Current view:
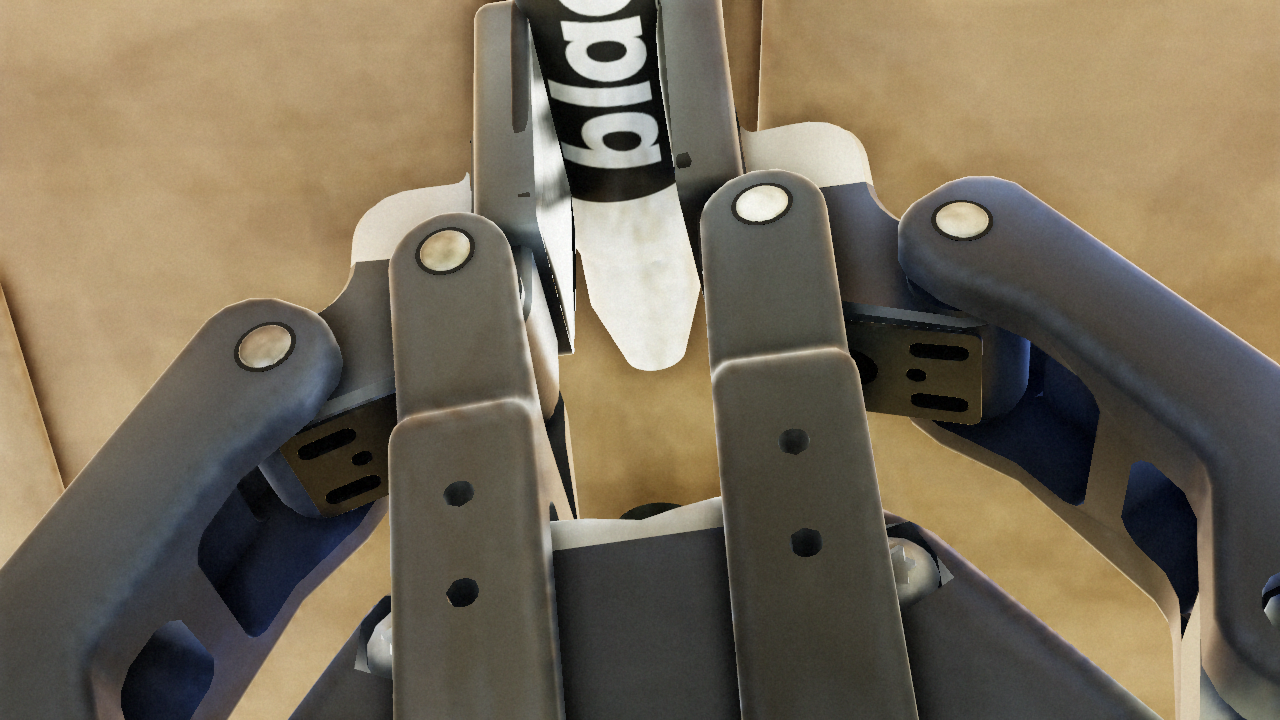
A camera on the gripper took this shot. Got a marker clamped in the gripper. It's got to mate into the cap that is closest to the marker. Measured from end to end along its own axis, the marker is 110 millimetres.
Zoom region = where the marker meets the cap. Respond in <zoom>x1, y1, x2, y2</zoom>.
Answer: <zoom>320, 20, 970, 670</zoom>
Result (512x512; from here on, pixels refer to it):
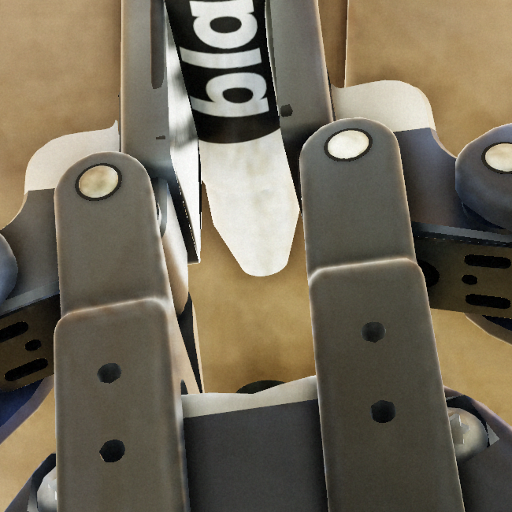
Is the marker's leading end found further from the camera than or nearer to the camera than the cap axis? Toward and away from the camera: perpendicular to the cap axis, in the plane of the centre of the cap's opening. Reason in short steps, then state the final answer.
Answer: Leading end at (264, 261), cap at (270, 407)
Gap along the axis ≈ 31.0 mm
Pushed straight in, it lands at (257, 399)
Its miss has a component of 7.0 px further from the camera
Scale that way ≈ 3.64 px/mm
Offset = 7.0 / 3.64 = 1.9 mm
=> Further
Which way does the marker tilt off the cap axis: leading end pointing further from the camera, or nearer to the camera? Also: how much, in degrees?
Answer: Further, 2 degrees
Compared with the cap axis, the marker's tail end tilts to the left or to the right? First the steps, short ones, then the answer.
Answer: Leading end at (264, 261)
30 mm back along its center line: (237, 106)
If it were straight, that would be at (272, 101)
The difference has a component of 34.8 px to the left
At about 6.5 px/mm, that's 34.8 / 6.5 = 5.4 mm
Its tail end leans asin(5.4 / 30) = 10° that way, so its leading end points to the right
=> Left
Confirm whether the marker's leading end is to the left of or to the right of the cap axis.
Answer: Left
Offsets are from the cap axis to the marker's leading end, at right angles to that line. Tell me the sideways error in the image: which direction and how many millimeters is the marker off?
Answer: Left, 2.5 mm
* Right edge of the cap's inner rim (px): (310, 409)
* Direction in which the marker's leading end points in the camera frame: [0.15, 0.79, 0.59]
